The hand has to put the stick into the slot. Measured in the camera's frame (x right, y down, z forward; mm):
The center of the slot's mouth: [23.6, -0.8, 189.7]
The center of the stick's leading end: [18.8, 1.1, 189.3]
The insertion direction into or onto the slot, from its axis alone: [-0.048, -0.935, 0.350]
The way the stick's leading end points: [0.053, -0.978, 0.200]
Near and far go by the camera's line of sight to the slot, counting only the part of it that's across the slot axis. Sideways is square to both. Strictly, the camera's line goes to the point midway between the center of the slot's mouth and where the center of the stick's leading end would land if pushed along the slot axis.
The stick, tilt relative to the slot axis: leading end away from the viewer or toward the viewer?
toward
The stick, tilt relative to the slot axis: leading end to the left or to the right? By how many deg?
7° right
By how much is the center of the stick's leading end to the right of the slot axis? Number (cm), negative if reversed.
-0.49
